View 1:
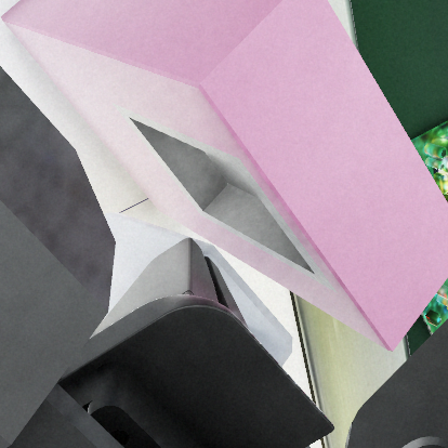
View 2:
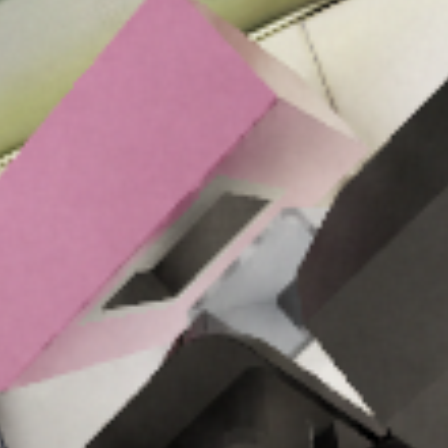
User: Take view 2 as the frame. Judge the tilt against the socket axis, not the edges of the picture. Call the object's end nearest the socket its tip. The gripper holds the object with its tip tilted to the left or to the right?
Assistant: The tip is tilted to the right.
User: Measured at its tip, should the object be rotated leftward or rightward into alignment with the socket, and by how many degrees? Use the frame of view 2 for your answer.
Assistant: Leftward, 2°
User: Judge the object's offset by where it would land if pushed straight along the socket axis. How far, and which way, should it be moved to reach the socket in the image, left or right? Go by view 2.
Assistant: 14.1 mm left
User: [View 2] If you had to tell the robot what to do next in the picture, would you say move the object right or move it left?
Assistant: I'd say move it left.
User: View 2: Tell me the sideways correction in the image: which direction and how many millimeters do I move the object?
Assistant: Left, 14.1 mm
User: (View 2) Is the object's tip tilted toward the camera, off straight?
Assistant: No.
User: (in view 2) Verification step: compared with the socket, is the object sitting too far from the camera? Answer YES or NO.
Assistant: NO
